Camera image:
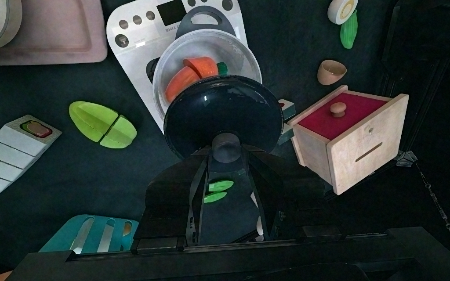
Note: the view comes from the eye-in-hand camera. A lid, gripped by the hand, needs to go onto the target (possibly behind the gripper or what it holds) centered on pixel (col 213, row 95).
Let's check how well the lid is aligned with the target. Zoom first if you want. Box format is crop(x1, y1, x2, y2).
crop(60, 0, 300, 240)
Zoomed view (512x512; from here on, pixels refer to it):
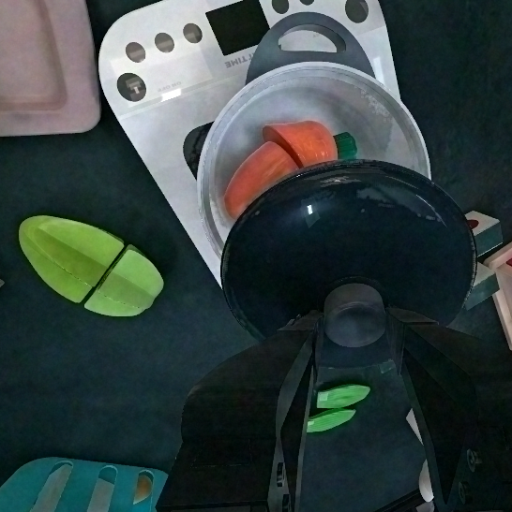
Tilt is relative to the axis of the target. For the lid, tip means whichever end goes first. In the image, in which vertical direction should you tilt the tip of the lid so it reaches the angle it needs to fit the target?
Down
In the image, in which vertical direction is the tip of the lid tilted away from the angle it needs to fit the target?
Up
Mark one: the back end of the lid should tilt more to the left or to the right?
right
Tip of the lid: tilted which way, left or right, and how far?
13° to the right
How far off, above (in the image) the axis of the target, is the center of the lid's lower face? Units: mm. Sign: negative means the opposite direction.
-31
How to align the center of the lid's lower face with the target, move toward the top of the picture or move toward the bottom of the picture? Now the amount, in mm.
up, 31 mm
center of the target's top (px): (326, 204)
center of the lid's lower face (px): (350, 282)
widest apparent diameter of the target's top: 248 px
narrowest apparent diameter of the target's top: 233 px
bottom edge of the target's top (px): (329, 307)
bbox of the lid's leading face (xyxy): [223, 158, 472, 359]
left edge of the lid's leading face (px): (224, 281)
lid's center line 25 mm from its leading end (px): (355, 319)
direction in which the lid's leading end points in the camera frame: [-0.08, -0.66, 0.75]
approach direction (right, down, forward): [-0.31, -0.45, 0.84]
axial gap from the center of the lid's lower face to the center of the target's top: 26 mm
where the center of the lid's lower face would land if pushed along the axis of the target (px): (335, 262)
